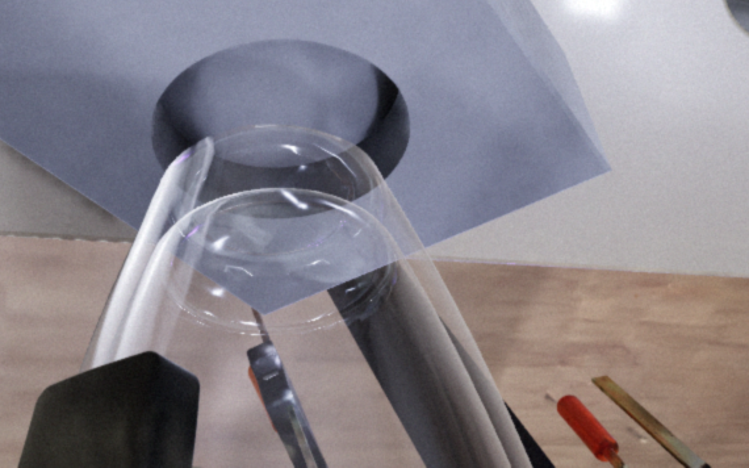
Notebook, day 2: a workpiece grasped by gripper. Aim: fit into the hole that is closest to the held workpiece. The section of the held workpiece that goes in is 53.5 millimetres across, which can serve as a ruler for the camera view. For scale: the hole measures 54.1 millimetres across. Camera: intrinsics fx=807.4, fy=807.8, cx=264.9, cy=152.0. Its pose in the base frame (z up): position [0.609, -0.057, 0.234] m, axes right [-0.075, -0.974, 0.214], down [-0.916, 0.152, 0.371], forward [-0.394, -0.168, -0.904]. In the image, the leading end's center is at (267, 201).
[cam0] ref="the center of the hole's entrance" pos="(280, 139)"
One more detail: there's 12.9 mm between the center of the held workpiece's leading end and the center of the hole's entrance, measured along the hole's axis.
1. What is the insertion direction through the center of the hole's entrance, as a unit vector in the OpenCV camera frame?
[-0.02, -0.74, 0.67]
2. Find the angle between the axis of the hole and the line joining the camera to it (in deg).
47
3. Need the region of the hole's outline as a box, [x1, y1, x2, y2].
[150, 40, 410, 218]
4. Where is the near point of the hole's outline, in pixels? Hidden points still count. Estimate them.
(278, 39)
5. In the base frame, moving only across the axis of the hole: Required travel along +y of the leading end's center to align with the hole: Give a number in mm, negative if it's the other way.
-2.7
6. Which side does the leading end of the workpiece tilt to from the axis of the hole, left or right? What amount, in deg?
2° left
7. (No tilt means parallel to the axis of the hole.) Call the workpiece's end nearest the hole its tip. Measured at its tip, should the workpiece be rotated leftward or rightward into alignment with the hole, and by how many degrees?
Rightward, 2°
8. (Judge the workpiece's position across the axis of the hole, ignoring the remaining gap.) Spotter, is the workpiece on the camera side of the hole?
No
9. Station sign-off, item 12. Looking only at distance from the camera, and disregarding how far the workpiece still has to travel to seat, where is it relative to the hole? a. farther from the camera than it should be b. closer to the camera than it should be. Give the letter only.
a
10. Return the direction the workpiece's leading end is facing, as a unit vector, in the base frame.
[0.37, -0.18, -0.91]
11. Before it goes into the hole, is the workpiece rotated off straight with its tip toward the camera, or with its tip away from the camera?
It's rotated with its tip away from the camera.
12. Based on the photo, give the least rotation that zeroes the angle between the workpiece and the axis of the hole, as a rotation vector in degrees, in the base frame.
[-2, -3, 0]
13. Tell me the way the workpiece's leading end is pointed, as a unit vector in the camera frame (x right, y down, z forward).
[-0.05, -0.70, 0.71]
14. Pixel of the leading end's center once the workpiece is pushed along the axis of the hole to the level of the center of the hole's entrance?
(266, 154)
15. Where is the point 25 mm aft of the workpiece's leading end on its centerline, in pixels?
(275, 304)
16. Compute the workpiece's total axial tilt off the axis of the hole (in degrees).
3
